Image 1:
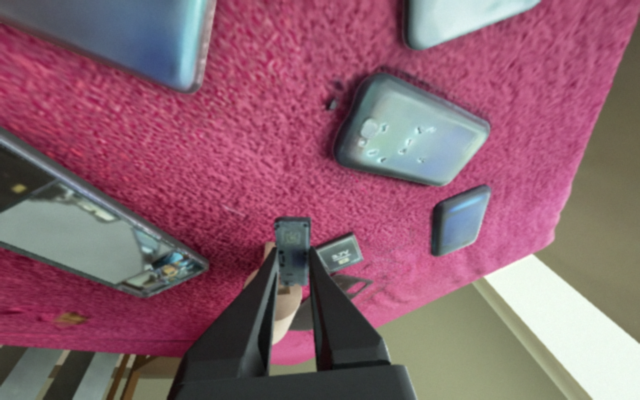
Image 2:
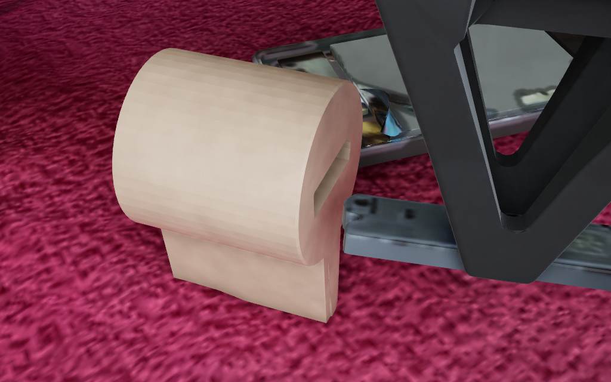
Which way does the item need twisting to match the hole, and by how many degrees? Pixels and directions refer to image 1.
Counterclockwise, 14°
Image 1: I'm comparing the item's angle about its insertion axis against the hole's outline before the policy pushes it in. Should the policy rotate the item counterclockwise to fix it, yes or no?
Yes.
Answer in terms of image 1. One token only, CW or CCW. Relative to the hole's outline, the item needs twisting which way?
CCW
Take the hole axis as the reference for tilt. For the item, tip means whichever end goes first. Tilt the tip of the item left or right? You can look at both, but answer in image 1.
Left
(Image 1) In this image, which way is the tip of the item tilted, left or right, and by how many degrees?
Right, 14 degrees
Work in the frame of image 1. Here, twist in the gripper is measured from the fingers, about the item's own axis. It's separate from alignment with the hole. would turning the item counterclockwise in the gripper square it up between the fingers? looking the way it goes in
yes
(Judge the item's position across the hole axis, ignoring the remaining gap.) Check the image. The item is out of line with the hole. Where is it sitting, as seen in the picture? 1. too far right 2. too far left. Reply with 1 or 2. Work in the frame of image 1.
1
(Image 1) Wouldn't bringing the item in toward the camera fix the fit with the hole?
Yes
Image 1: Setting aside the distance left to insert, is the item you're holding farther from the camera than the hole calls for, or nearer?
Farther
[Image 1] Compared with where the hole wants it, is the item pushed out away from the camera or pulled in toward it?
Pushed out
